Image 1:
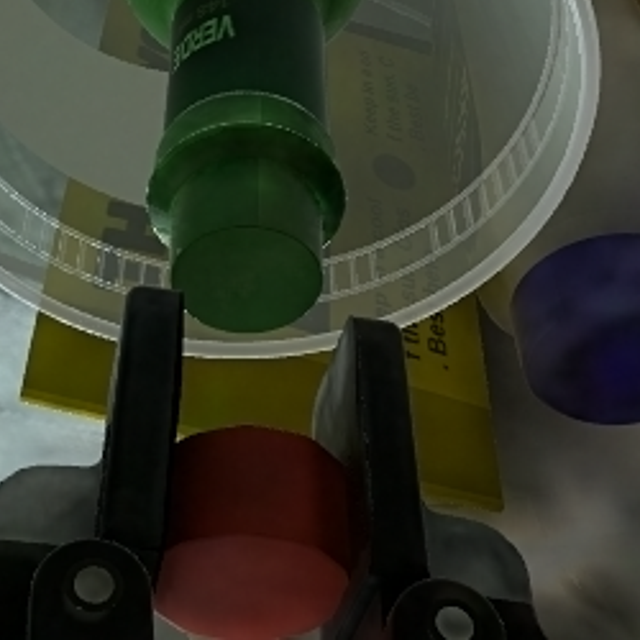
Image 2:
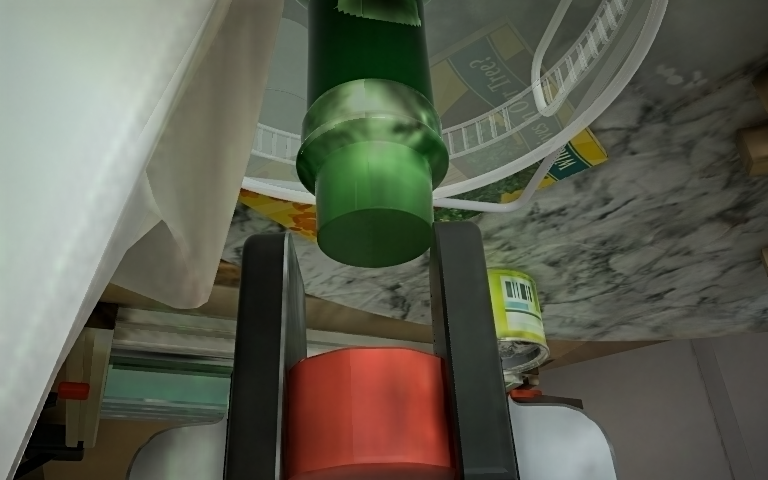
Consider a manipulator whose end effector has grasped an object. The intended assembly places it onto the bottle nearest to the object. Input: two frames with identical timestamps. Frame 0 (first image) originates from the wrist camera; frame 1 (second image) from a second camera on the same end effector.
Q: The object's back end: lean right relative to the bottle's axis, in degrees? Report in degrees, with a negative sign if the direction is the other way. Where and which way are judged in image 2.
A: -0.3
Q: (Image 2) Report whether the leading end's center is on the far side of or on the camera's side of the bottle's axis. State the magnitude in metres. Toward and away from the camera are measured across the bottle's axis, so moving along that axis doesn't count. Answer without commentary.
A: camera's side, 0.007 m
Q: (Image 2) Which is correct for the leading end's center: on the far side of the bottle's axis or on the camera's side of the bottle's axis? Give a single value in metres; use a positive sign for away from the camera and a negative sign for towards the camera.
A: -0.007
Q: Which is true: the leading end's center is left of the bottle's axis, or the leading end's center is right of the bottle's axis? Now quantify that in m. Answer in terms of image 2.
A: left, 0.002 m
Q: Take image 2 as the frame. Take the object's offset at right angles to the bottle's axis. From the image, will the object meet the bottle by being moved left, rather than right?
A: No
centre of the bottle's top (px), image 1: (246, 282)
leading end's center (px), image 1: (247, 483)
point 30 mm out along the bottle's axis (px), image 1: (244, 471)
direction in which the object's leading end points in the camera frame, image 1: [0.01, -0.66, 0.75]
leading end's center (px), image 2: (369, 375)
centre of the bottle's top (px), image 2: (376, 240)
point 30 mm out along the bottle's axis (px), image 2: (384, 414)
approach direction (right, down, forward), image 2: [-0.05, -0.86, 0.51]
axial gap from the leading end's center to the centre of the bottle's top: 0.026 m
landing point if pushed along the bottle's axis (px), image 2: (363, 218)
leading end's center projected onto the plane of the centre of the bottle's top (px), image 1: (248, 321)
